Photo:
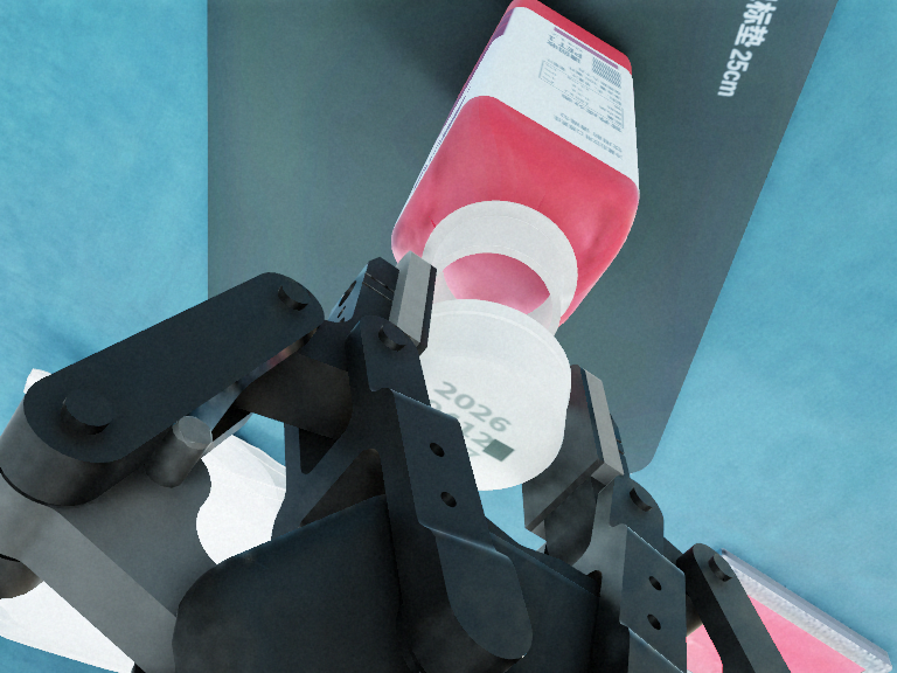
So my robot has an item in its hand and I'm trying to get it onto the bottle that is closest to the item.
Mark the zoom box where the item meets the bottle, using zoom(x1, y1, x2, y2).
zoom(320, 160, 630, 470)
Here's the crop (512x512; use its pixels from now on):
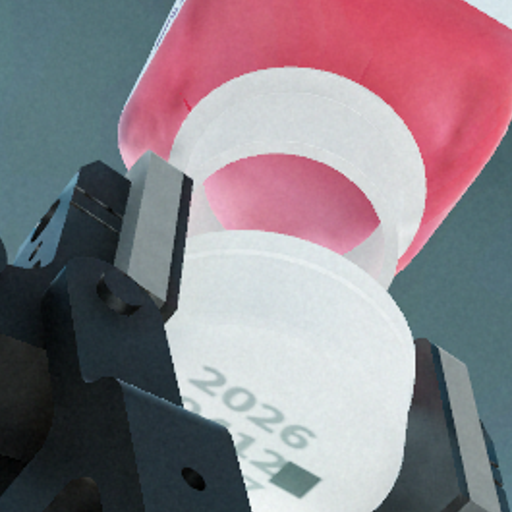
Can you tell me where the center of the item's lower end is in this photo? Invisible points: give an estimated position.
x=260, y=351
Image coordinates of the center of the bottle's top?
x=281, y=245
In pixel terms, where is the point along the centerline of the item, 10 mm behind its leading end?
x=248, y=405
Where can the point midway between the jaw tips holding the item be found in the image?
x=263, y=327
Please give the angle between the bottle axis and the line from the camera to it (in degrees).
32.2
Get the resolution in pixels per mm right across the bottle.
6.9
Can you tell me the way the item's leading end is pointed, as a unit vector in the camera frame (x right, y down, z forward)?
[0.18, -0.64, 0.75]
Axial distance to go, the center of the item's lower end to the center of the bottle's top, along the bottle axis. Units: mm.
26.1 mm
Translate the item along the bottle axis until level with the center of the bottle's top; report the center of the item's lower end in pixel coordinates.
x=283, y=246
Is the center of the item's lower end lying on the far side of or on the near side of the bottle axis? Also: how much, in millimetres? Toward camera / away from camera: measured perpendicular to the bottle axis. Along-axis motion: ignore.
0.1 mm to the far side
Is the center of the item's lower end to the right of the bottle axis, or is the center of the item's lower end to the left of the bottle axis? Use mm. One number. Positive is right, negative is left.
0.3
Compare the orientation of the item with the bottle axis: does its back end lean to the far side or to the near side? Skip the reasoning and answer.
far side
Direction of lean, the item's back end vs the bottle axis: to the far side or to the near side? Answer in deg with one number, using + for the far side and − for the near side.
7.1
